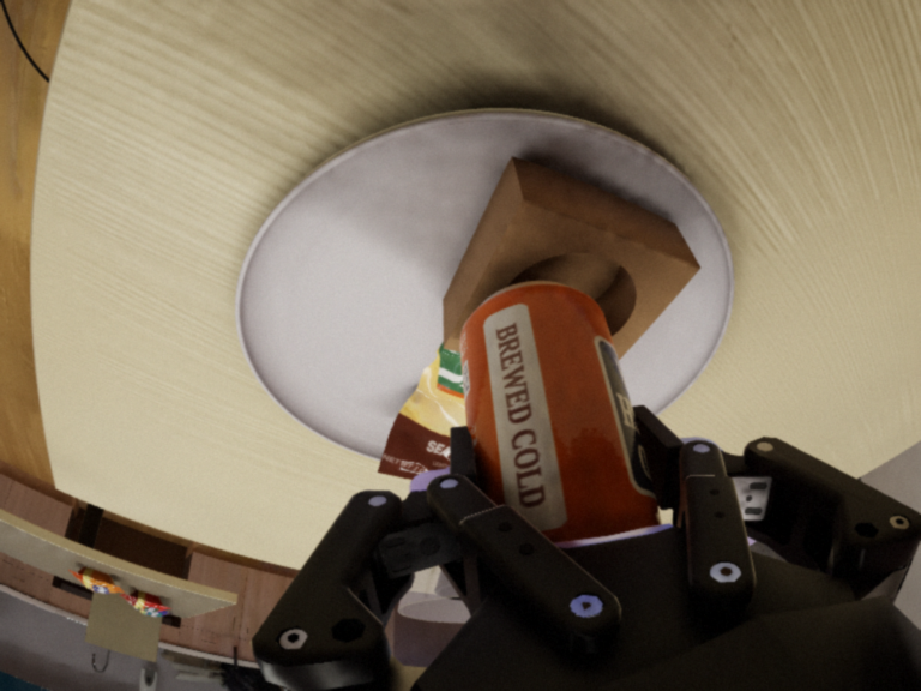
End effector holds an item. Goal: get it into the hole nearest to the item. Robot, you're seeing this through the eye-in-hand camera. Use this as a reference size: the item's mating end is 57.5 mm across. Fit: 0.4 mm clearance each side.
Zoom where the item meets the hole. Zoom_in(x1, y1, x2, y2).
zoom_in(310, 150, 780, 620)
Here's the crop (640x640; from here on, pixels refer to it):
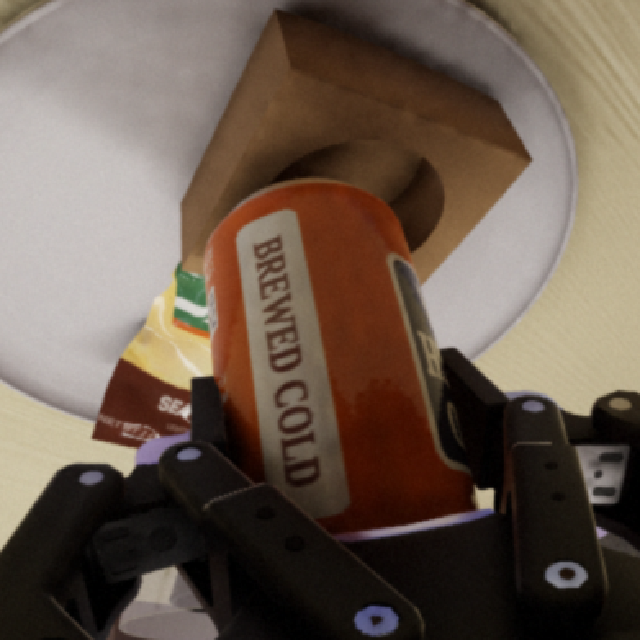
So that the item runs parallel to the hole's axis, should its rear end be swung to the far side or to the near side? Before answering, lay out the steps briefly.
If it were straight, the item would be seen about 47° from end-on
It's seen about 51° from end-on
Its rear end leans 51 - 47 = 4° to the far side, so its leading end points to the near side
Final answer: Near side
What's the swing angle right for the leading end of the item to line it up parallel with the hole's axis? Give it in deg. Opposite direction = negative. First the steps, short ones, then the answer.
Leading end at [299, 231]
50 mm back along its center line: [329, 384]
If it were straight, that would be at [323, 379]
The difference has a component of 4.2 px right
At about 4.02 px/mm, that's 4.2 / 4.02 = 1.0 mm
Its rear end leans asin(1.0 / 50) = 1° that way, so its leading end points left
Final answer: +1
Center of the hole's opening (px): [351, 216]
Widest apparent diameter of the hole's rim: 192 px
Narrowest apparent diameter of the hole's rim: 133 px
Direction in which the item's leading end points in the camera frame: [-0.07, -0.80, 0.60]
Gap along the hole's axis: 4.8 mm
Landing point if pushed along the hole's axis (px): [297, 220]
